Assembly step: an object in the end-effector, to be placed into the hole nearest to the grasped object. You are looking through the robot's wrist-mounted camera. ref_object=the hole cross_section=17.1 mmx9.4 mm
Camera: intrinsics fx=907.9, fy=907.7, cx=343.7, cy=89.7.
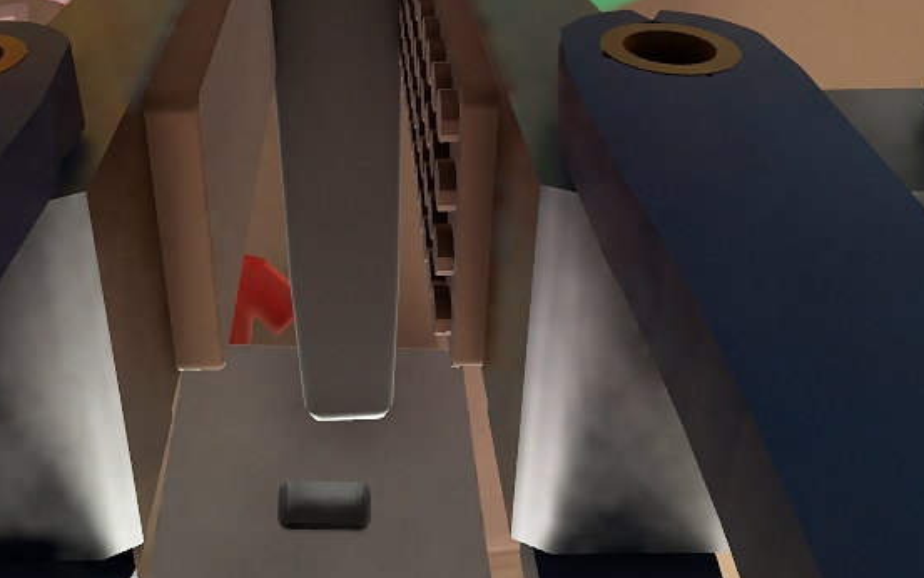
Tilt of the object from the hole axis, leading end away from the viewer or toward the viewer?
away
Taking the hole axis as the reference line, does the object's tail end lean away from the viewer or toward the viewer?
toward
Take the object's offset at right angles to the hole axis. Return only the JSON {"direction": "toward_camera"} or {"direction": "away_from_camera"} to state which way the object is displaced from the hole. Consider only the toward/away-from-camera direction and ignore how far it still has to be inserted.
{"direction": "away_from_camera"}
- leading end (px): (348, 403)
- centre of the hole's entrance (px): (324, 505)
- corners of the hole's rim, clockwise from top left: (279, 480), (370, 482), (371, 530), (276, 529)
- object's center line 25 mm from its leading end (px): (345, 318)
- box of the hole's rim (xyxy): [276, 480, 371, 530]
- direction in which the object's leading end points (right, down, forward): [0.02, 0.75, 0.66]
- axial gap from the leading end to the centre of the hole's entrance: 25 mm
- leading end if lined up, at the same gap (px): (327, 423)
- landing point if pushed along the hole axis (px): (343, 484)
